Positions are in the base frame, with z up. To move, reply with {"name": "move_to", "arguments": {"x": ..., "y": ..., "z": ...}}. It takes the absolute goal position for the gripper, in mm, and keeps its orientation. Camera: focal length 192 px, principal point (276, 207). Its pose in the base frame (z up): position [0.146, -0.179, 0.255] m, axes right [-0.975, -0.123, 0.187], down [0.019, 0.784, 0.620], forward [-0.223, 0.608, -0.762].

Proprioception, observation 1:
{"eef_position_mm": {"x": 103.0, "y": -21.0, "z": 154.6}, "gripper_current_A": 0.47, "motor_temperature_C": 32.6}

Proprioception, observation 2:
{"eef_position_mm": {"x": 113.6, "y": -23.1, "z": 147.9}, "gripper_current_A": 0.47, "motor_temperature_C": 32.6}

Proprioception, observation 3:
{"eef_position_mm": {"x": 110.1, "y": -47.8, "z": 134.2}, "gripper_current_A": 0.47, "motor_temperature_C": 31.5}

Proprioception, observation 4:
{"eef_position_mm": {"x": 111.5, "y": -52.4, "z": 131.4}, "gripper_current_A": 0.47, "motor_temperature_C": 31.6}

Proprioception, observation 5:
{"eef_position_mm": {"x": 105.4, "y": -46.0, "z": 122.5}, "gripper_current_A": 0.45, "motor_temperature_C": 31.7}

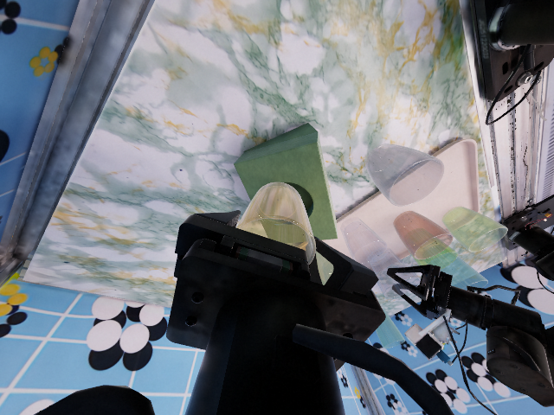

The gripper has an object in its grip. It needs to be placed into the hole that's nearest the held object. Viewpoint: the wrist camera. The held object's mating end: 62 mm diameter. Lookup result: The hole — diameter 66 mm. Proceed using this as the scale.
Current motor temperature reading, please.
31.7 C

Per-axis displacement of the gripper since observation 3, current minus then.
{"x": -4.7, "y": 1.8, "z": -11.7}

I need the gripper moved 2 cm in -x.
{"name": "move_to", "arguments": {"x": 85.4, "y": -46.0, "z": 122.5}}
